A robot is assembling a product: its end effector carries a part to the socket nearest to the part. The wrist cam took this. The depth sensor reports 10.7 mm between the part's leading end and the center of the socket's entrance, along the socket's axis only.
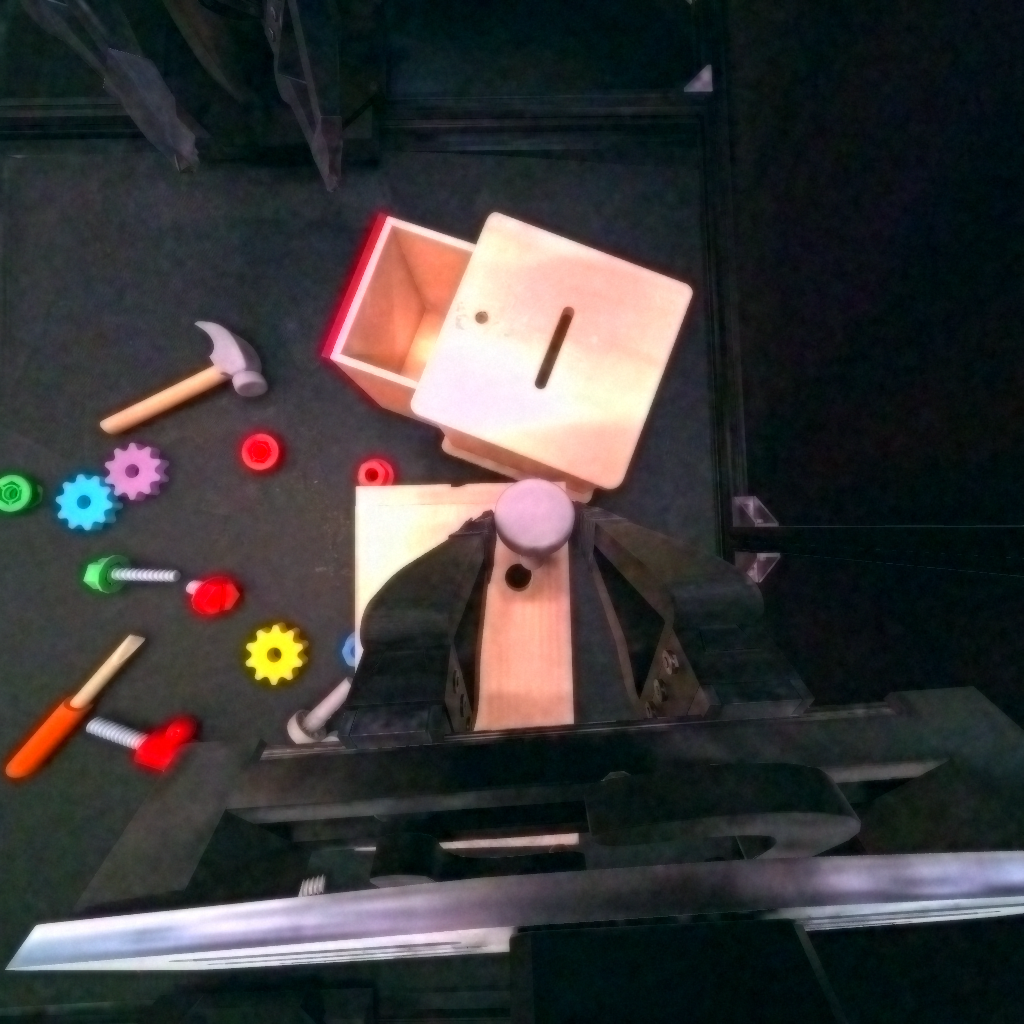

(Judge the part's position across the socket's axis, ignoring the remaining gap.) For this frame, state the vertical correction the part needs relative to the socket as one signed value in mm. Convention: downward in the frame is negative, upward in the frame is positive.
-12 mm
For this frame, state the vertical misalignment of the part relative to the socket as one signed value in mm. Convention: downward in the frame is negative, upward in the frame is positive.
+12 mm
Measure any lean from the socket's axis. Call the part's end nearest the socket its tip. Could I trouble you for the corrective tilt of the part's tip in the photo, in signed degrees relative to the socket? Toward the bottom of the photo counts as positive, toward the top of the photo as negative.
-26°
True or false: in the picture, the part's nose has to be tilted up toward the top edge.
True
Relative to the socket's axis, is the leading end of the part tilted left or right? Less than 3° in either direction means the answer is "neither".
neither
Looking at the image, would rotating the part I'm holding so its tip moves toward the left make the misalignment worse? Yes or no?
No
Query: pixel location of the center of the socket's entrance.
[519, 577]
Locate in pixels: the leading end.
[532, 558]
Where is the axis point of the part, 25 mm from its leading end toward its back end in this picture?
[533, 540]
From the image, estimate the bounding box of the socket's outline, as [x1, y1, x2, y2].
[505, 563, 532, 591]
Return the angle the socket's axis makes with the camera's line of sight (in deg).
8
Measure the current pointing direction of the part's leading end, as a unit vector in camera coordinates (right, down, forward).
[0.04, 0.48, 0.88]
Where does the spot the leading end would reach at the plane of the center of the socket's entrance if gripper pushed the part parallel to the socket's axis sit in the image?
[531, 557]
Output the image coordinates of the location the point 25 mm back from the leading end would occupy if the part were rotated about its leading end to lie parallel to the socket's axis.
[535, 563]
